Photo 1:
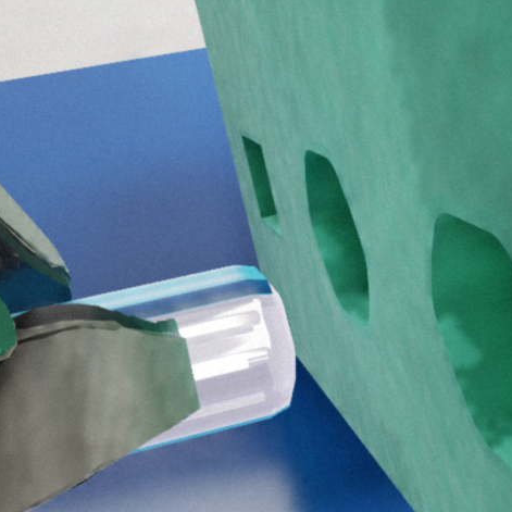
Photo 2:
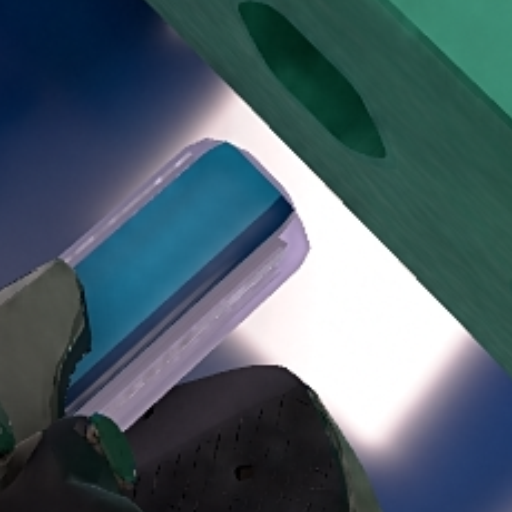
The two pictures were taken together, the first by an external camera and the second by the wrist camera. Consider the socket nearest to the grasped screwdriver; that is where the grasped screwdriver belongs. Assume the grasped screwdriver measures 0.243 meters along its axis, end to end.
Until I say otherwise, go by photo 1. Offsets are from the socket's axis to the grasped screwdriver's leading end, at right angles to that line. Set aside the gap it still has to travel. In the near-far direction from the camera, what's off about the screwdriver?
It's too near the camera.
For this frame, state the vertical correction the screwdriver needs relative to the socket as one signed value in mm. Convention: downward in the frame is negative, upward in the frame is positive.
+11.6 mm
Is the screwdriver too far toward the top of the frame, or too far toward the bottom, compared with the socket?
Too far toward the bottom
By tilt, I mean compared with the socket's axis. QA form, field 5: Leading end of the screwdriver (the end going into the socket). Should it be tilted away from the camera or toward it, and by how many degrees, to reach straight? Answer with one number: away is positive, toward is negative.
-2.0°
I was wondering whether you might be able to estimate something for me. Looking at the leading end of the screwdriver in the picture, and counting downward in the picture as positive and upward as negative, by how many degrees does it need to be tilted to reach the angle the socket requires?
-3.8°
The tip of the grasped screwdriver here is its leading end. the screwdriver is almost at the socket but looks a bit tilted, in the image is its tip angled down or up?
its tip is angled down.
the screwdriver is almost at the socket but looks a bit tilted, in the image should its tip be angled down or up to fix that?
its tip should be angled up.
